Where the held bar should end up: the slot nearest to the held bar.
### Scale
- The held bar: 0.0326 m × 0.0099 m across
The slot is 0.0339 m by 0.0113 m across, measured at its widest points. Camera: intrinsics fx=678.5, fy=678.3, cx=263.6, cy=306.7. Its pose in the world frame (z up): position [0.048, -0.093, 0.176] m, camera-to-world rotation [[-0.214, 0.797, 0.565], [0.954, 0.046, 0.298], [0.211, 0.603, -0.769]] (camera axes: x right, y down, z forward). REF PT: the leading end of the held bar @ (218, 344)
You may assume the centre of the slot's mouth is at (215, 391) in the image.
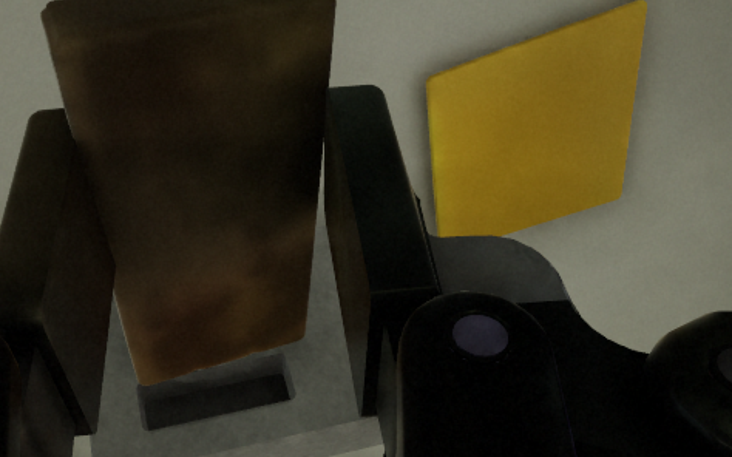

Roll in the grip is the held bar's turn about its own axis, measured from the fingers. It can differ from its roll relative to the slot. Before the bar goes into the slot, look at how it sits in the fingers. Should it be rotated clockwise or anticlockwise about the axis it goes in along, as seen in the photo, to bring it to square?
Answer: It should be rotated clockwise.

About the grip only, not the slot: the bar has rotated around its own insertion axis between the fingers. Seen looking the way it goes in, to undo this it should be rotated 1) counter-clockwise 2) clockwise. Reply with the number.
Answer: 2

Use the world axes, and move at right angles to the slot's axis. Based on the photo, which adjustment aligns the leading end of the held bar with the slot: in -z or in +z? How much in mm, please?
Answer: 0.2 mm +z

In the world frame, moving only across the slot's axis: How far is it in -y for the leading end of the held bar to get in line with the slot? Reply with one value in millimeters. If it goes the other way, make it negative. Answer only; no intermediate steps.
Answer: 1.6

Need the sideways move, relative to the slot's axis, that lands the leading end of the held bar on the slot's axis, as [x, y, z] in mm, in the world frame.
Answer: [0.6, -1.6, 0.2]

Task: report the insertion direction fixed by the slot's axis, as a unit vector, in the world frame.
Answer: [0.87, 0.28, -0.40]

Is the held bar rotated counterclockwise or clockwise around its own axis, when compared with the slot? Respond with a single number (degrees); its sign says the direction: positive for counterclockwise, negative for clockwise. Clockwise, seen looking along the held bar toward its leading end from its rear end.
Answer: 7

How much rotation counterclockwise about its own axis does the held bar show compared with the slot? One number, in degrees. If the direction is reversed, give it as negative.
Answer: 7

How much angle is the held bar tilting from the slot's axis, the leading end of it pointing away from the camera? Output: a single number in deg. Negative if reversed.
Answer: -10

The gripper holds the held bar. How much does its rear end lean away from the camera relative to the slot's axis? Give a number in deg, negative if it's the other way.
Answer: 10

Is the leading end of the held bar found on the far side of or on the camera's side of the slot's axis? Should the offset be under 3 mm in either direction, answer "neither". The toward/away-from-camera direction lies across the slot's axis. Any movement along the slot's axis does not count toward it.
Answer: neither

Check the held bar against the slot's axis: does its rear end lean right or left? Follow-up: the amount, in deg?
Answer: 2° right

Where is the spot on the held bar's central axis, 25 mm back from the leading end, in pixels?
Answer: (210, 255)

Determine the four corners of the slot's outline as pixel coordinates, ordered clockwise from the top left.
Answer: (135, 384), (284, 352), (297, 398), (142, 432)

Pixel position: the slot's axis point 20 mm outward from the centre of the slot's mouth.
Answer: (210, 354)

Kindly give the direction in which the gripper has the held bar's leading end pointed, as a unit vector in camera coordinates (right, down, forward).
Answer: [-0.01, 0.62, 0.79]

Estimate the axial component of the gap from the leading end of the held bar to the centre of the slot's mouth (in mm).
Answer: 23.1

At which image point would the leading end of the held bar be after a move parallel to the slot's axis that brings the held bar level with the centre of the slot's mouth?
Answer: (223, 388)

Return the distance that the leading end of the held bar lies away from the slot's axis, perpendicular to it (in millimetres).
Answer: 1.8
